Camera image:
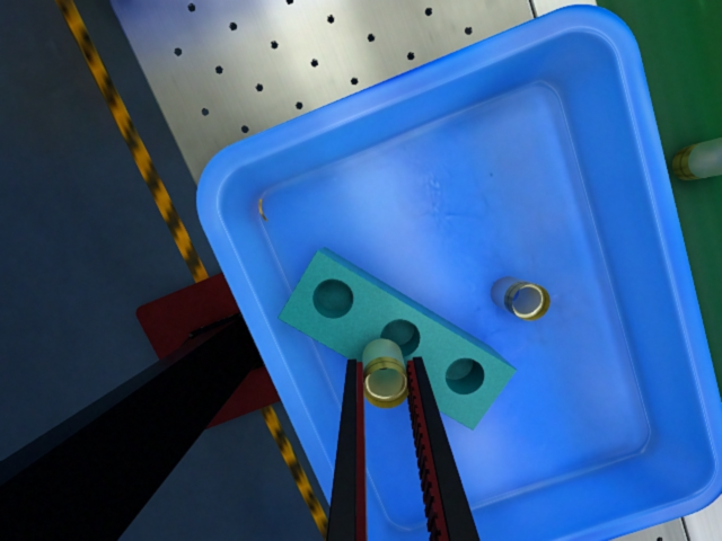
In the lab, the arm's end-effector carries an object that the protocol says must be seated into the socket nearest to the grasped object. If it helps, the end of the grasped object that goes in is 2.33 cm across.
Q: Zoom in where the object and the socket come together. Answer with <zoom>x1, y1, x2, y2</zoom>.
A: <zoom>290, 280, 440, 430</zoom>
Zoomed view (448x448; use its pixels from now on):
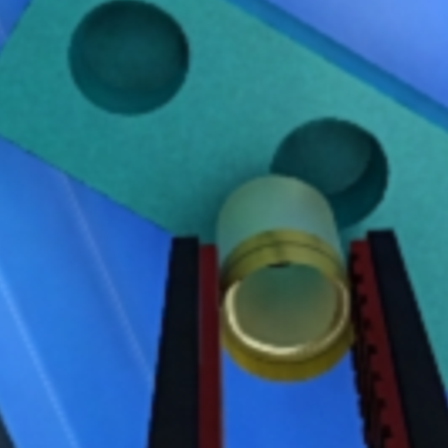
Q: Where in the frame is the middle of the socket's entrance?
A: [329, 174]
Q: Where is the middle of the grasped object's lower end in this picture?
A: [275, 227]
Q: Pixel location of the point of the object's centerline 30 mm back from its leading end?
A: [287, 323]
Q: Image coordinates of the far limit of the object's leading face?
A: [289, 276]
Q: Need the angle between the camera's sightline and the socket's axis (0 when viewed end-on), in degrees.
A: 23°
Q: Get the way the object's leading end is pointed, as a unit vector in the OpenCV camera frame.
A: [0.01, -0.24, 0.97]
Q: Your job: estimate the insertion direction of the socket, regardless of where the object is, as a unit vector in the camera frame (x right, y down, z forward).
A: [0.00, -0.13, 0.99]
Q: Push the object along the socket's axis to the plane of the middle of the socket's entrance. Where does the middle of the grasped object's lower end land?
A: [274, 221]
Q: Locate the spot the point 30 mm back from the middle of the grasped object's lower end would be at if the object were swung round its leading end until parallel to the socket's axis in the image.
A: [289, 305]
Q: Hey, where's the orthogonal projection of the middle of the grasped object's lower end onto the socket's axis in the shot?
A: [331, 179]
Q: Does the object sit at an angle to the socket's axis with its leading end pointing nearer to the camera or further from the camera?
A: Nearer
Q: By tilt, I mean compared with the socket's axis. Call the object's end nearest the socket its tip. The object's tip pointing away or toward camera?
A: toward
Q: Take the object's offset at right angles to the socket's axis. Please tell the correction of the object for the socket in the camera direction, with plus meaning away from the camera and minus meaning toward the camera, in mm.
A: -7 mm
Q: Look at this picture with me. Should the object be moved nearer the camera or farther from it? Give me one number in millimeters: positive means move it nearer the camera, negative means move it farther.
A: +7 mm
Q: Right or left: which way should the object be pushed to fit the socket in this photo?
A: It should be pushed to the right.
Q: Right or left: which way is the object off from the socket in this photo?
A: It's off to the left.
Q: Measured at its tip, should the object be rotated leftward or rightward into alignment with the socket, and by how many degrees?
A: Leftward, 2°
